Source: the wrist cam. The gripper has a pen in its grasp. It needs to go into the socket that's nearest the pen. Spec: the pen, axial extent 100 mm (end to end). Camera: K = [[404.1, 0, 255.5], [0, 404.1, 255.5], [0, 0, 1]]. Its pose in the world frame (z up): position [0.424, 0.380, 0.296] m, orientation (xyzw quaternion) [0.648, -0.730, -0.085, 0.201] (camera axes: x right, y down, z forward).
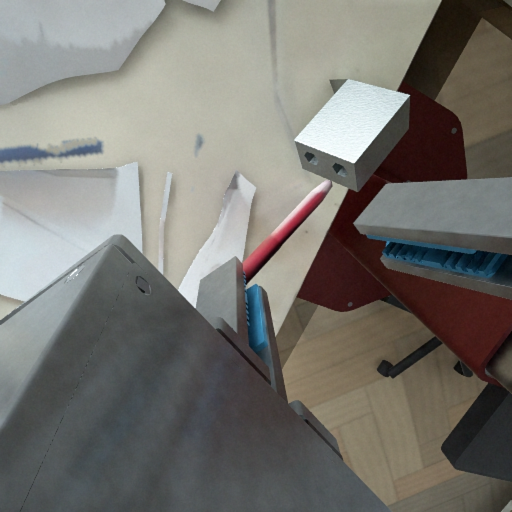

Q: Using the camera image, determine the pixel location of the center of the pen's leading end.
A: [331, 180]
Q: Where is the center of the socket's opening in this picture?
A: [339, 169]
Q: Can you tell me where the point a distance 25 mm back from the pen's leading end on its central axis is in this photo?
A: [304, 209]
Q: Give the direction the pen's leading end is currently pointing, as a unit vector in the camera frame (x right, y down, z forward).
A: [0.65, -0.69, 0.31]
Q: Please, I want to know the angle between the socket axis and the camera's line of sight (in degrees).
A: 60
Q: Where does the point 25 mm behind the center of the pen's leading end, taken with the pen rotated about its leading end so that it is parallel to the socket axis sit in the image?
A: [305, 212]
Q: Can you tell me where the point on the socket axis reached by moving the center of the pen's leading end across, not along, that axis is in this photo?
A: [331, 180]
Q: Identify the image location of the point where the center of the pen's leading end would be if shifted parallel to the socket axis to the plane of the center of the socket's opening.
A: [340, 170]
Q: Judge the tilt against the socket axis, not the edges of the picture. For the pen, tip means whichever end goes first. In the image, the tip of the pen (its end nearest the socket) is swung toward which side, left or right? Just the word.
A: right
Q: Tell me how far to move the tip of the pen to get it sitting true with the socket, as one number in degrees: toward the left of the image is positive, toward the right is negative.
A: 3°
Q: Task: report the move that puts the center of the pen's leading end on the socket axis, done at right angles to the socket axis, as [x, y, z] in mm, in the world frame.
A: [0.1, 0.2, -0.3]
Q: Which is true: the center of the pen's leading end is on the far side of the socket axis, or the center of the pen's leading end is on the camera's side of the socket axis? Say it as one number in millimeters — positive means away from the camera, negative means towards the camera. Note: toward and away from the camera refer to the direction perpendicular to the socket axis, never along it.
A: 0
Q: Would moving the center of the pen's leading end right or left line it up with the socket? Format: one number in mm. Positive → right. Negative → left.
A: 0
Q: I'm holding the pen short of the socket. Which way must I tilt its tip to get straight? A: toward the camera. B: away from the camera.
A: A
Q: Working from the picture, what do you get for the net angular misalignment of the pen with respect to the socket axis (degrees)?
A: 5
